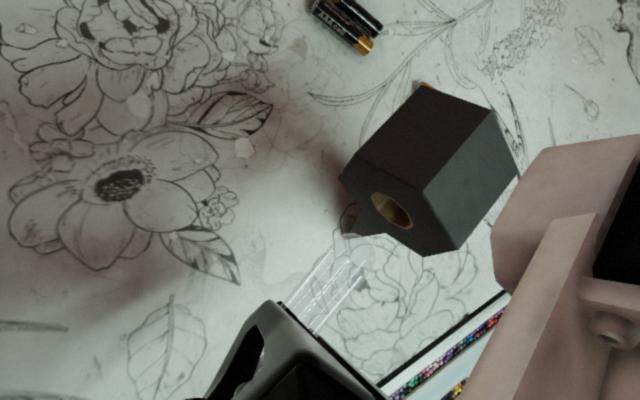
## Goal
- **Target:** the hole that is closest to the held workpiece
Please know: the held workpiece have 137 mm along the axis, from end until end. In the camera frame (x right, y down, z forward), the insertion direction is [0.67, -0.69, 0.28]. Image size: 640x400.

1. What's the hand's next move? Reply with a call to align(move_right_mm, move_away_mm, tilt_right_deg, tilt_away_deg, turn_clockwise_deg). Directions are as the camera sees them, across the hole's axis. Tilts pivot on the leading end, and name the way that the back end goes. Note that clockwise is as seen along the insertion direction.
align(0.0, 6.3, -1, -12, 0)
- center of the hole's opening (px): [391, 211]
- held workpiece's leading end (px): [366, 239]
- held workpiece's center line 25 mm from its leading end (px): [324, 289]
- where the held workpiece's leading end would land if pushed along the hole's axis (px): [395, 206]
